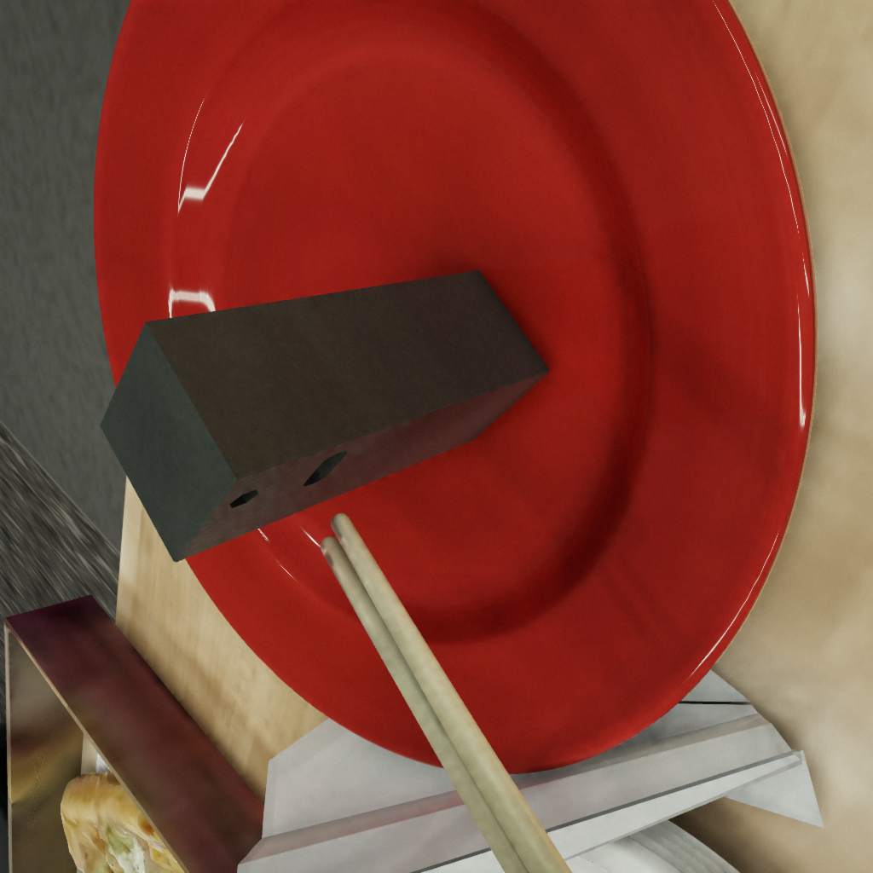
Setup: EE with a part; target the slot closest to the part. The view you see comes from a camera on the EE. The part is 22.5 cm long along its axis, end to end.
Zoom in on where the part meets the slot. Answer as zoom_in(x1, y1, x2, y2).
zoom_in(180, 390, 450, 660)
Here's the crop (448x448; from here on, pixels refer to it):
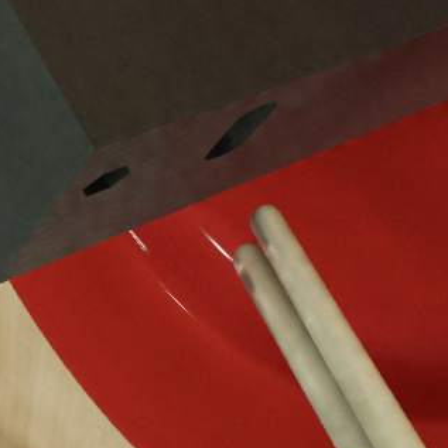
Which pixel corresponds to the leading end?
(251, 231)
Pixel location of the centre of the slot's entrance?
(240, 131)
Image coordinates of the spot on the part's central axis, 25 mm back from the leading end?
(355, 404)
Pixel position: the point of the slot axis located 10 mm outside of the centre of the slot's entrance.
(283, 200)
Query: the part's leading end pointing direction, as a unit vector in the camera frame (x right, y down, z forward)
[-0.52, -0.68, 0.51]
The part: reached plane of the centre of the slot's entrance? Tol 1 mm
no
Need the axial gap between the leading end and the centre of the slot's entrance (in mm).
11 mm
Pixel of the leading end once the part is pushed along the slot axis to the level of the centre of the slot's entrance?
(204, 151)
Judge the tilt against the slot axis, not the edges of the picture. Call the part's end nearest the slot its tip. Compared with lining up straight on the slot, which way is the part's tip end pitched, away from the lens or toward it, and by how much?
Away from the lens, 20°
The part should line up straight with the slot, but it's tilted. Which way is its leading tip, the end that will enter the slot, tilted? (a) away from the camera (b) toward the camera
a
